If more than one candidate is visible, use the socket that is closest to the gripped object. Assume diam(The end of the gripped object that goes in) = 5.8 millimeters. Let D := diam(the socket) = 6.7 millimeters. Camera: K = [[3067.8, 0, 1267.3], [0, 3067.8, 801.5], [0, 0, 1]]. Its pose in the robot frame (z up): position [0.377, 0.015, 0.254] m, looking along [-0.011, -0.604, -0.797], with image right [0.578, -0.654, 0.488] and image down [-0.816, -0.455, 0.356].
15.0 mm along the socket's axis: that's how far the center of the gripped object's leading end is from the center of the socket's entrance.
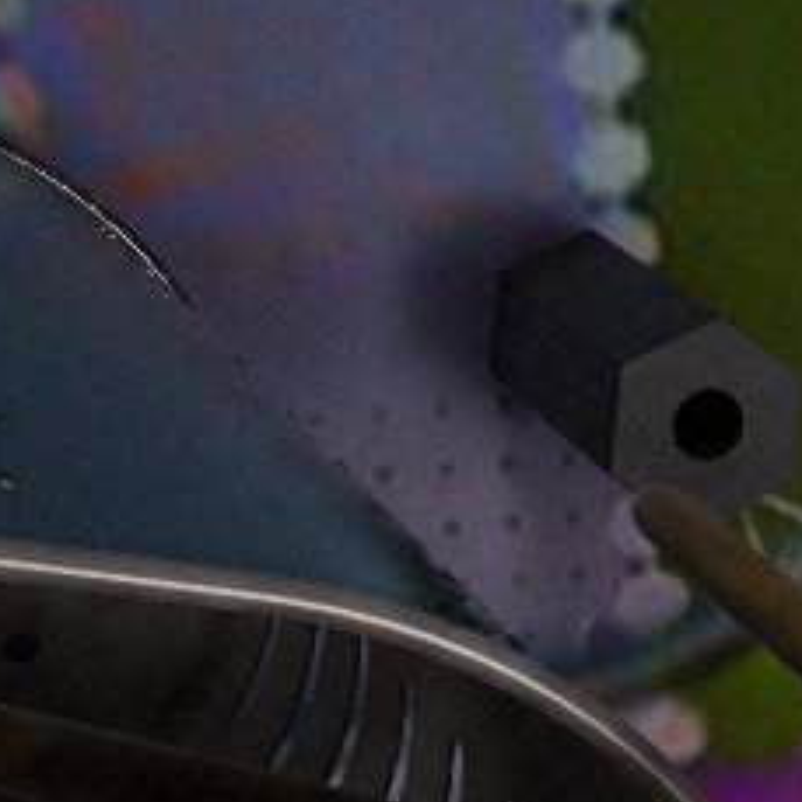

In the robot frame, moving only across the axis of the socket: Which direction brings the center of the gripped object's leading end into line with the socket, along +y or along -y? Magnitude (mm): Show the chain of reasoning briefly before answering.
Move right ≈ 10.9 mm, along [0.66, -0.75, 0.00]
Move toward the bottom of the picture ≈ -1.2 mm, along [-0.75, -0.66, 0.00]
y: 10.9 × -0.75 + -1.2 × -0.66 = -7.4 mm
Answer: 7.4 mm -y
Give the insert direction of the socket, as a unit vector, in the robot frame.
[0.00, 0.00, -1.00]
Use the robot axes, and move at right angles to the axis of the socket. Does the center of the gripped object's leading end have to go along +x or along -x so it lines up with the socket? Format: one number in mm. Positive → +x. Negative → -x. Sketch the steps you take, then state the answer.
Move right ≈ 10.9 mm, along [0.66, -0.75, 0.00]
Move toward the bottom of the picture ≈ -1.2 mm, along [-0.75, -0.66, 0.00]
x: 10.9 × 0.66 + -1.2 × -0.75 = 8.1 mm
Answer: +8.1
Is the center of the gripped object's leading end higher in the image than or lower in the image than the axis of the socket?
lower
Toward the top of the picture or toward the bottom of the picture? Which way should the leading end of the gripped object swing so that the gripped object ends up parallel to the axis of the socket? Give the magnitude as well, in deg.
6° down
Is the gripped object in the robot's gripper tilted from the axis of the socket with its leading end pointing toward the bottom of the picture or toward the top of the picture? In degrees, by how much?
6° up
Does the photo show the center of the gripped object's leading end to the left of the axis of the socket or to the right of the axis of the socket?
left
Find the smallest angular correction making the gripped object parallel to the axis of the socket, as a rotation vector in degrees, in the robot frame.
[-9, 1, 0]
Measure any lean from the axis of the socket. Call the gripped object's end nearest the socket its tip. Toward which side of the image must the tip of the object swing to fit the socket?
Right
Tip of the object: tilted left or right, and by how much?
Left by 6°
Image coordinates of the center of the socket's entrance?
(708, 425)
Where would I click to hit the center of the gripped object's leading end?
(647, 503)
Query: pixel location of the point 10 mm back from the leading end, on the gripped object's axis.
(700, 546)
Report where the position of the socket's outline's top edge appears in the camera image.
(705, 388)
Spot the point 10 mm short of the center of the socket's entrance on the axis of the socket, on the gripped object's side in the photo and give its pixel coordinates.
(747, 454)
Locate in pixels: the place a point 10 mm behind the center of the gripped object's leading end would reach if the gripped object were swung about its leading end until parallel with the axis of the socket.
(687, 536)
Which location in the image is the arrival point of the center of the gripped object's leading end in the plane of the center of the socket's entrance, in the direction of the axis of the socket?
(592, 455)
